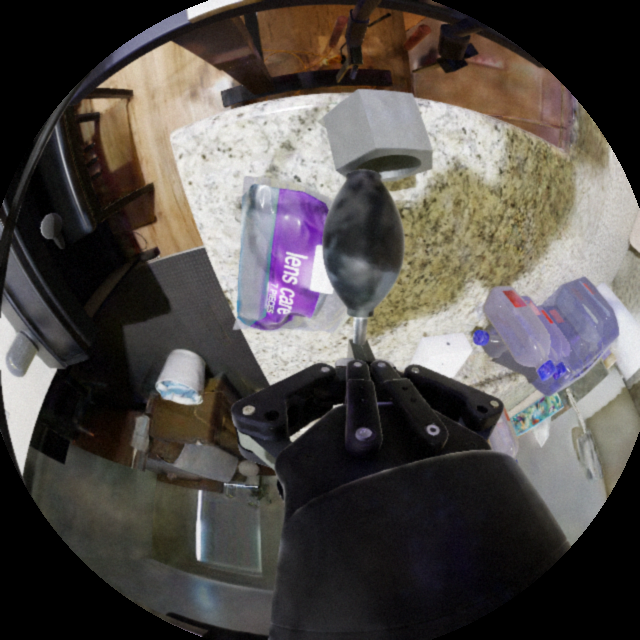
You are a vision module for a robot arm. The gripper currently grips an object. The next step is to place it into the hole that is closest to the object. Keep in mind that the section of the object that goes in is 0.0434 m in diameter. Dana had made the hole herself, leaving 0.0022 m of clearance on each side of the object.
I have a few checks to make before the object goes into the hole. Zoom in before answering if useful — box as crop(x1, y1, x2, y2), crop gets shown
crop(160, 90, 480, 410)
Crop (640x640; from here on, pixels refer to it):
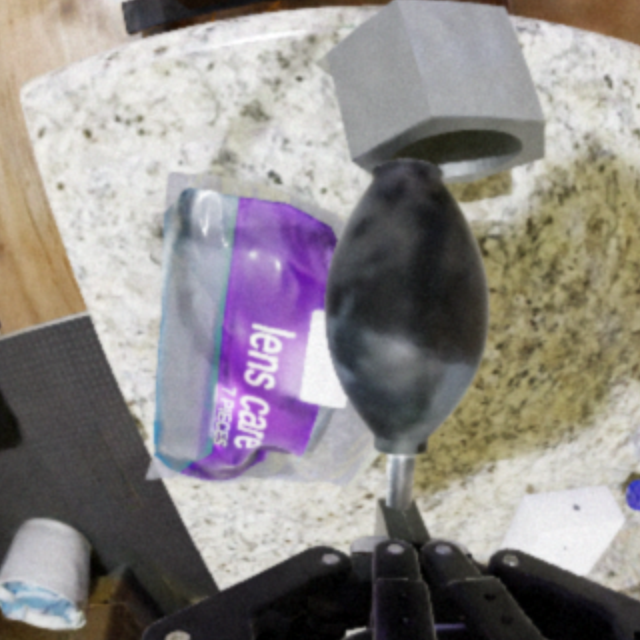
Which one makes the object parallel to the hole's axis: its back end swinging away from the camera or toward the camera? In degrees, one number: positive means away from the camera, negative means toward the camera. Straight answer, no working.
+4
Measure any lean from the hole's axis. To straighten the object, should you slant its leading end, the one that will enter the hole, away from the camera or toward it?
toward
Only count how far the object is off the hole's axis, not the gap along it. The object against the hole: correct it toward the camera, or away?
away
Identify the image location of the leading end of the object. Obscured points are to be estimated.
[407, 171]
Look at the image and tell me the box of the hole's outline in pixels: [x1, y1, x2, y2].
[388, 129, 522, 178]
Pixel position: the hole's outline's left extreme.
[389, 167]
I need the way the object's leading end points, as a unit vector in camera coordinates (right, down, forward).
[0.01, -0.97, -0.23]
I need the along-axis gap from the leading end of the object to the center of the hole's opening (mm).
5.1 mm
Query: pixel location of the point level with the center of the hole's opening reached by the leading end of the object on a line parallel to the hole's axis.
[404, 158]
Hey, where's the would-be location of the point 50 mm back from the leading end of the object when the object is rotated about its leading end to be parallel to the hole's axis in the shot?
[434, 313]
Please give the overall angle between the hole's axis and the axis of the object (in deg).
11°
